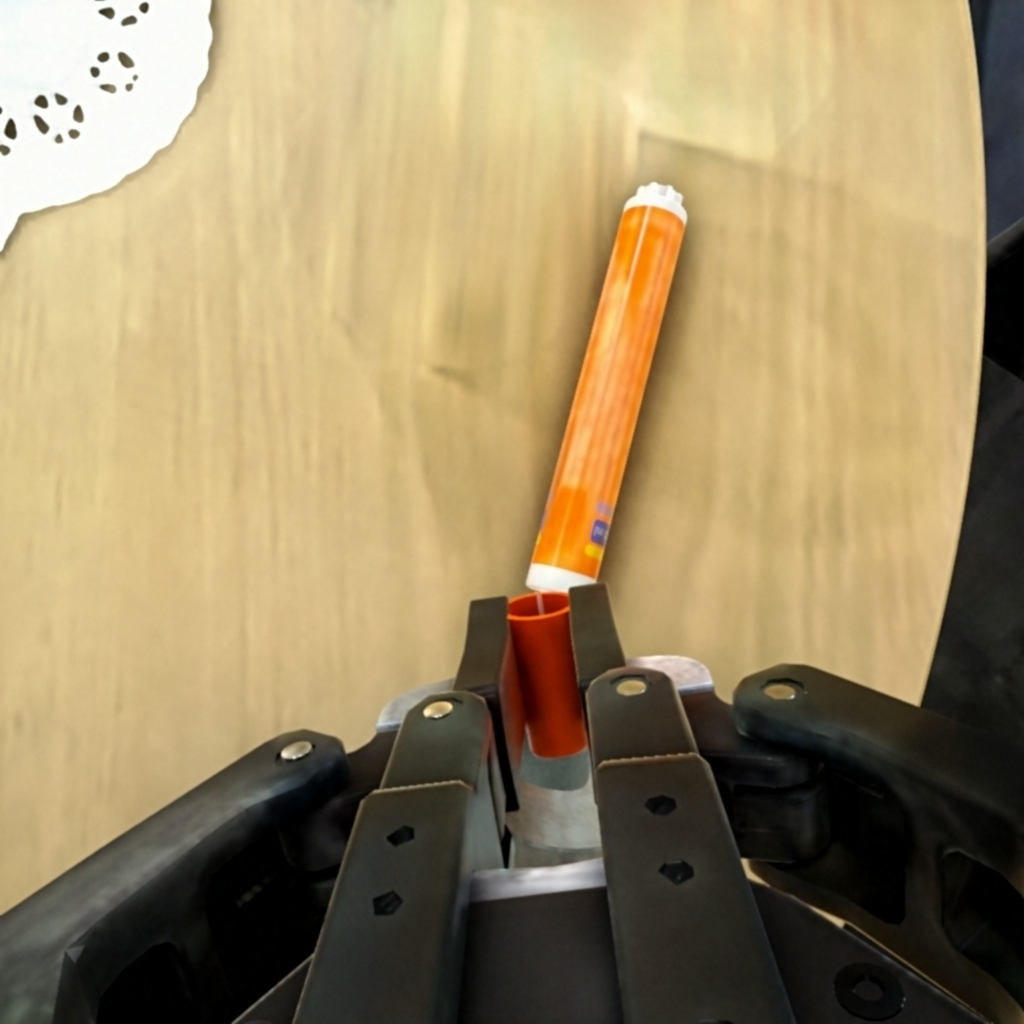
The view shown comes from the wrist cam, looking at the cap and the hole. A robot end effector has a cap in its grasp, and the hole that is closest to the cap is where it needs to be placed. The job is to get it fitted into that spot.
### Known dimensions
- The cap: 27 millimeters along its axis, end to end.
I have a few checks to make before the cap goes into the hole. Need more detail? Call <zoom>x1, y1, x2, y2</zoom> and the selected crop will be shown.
<zoom>380, 520, 700, 840</zoom>
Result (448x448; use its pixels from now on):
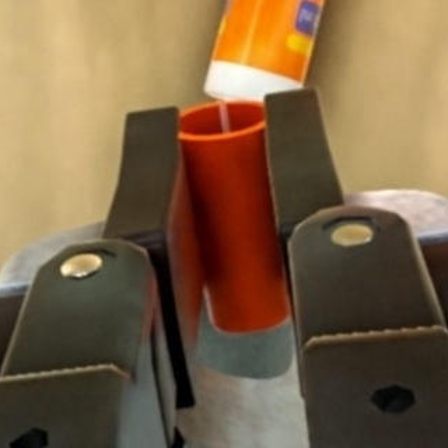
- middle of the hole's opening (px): (238, 334)
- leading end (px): (250, 315)
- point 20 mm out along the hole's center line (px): (275, 219)
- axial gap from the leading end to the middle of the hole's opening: 5 mm

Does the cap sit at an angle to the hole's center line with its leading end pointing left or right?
right

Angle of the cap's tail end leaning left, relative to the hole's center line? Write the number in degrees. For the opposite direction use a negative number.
24

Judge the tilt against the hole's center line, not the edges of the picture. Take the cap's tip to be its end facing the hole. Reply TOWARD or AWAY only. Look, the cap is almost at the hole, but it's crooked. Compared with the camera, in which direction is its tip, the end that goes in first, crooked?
TOWARD

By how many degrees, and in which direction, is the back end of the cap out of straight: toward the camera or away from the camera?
11°, away from the camera

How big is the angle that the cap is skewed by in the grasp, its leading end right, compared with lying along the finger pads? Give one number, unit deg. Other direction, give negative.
0

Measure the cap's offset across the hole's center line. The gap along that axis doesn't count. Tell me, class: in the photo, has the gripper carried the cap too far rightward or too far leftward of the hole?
It has carried it too far rightward.

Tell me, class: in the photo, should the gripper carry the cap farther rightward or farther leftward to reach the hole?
It should carry it farther leftward.

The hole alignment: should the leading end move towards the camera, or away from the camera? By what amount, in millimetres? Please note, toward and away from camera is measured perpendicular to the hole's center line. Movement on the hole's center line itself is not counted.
2 mm away
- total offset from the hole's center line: 2 mm
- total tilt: 26°
